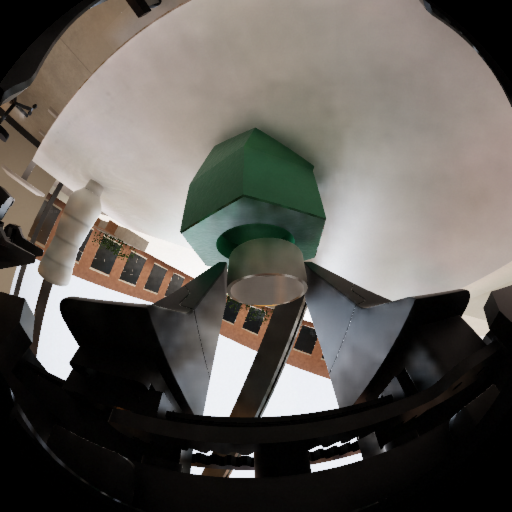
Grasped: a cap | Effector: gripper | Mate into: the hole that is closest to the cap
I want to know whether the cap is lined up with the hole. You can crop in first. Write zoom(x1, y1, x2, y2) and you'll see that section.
zoom(170, 160, 350, 340)
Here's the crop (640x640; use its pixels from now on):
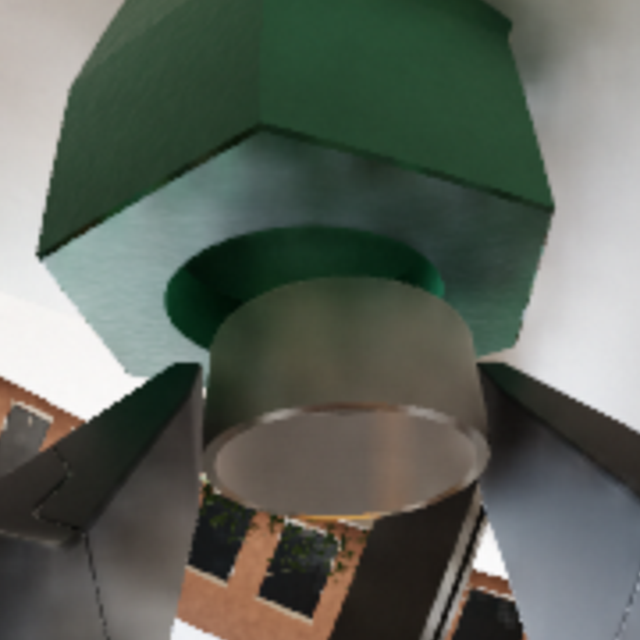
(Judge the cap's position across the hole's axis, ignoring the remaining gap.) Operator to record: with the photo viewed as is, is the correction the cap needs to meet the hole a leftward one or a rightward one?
Leftward
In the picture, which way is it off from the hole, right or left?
right
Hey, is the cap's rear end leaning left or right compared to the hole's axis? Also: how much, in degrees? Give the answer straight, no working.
Left, 1°
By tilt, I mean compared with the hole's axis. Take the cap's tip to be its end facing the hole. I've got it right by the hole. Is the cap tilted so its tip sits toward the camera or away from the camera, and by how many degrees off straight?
Tip away from the camera, 6°
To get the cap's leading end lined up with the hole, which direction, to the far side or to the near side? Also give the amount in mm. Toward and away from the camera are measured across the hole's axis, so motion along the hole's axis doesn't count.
Near side, 4 mm
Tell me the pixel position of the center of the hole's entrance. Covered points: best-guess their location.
[304, 308]
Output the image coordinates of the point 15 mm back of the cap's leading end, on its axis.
[345, 442]
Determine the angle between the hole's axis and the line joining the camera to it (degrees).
61°
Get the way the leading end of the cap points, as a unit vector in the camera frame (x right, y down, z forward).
[0.00, -0.84, 0.54]
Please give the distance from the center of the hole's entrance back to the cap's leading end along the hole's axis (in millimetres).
5 mm
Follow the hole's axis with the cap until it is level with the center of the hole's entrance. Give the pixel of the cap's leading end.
[340, 319]
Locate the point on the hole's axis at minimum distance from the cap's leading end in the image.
[305, 337]
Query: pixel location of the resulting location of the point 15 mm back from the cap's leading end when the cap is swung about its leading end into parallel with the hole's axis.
[347, 446]
